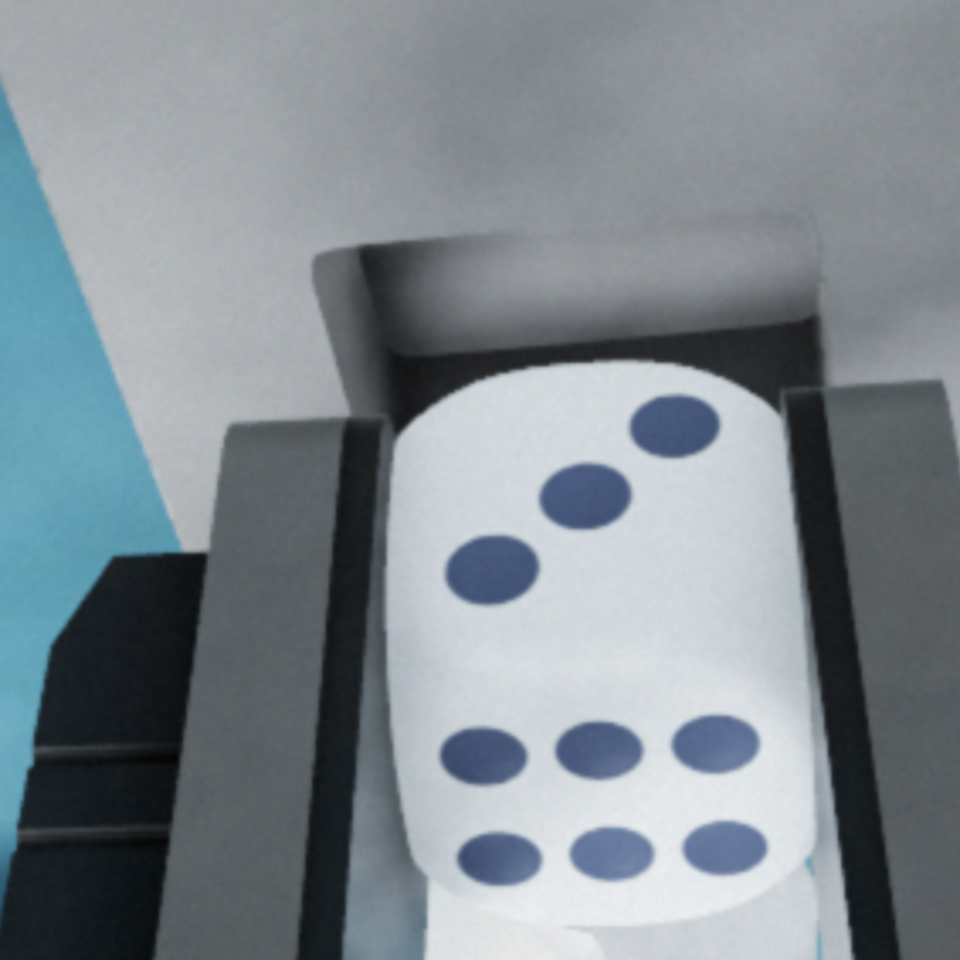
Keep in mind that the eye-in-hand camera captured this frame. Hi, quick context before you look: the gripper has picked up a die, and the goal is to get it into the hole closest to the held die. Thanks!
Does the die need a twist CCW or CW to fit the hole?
It needs a 2° twist CCW.

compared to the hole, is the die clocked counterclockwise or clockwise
clockwise

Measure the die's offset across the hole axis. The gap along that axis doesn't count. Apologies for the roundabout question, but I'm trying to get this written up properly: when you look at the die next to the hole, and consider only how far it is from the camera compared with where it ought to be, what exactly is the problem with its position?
It's too close to the camera

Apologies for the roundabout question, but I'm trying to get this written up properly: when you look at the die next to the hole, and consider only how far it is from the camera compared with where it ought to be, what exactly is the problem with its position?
It's too close to the camera

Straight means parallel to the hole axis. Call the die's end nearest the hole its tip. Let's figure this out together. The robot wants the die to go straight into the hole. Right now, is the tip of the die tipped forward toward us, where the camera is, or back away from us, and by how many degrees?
Back away from us, 11 degrees.

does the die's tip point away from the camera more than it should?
yes

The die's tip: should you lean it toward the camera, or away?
toward
